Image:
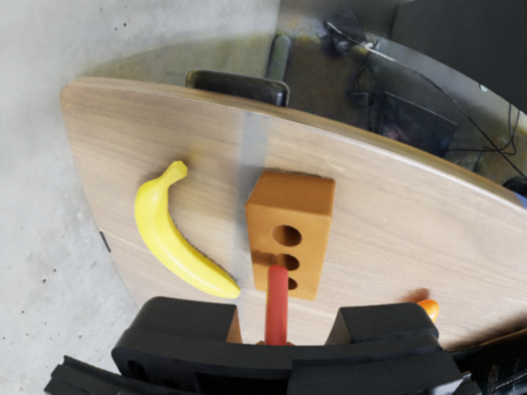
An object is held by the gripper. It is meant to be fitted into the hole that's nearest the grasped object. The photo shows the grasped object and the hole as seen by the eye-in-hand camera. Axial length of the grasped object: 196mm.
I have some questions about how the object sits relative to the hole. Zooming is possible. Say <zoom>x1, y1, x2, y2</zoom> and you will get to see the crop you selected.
<zoom>210, 220, 340, 350</zoom>
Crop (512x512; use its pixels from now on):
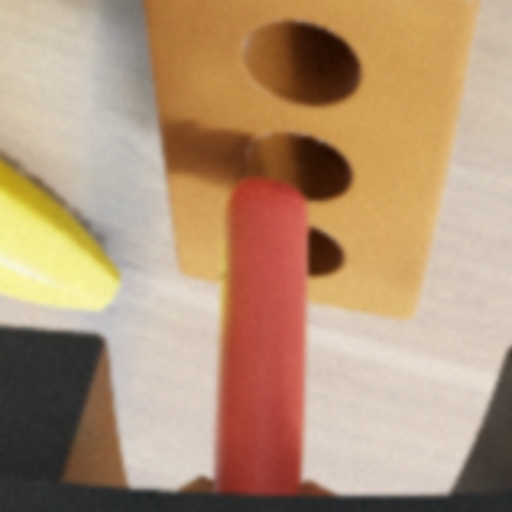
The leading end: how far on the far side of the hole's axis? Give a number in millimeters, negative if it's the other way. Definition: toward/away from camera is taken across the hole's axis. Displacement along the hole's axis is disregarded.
+0.9
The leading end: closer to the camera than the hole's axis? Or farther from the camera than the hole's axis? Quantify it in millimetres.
farther, 0.9 mm
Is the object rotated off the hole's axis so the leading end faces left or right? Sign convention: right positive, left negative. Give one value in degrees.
-9.0
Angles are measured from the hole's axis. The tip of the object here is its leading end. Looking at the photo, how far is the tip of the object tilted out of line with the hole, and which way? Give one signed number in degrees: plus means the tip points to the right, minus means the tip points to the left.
-9.0°
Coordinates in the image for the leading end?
(266, 189)
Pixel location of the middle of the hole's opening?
(298, 168)
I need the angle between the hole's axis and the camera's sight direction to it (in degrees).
53.1 degrees
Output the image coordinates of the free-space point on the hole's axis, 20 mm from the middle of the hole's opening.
(271, 256)
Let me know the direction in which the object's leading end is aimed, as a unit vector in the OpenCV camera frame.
[0.13, -0.64, 0.76]
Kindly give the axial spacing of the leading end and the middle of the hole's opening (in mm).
5.9 mm
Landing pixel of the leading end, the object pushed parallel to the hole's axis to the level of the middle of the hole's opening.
(273, 164)
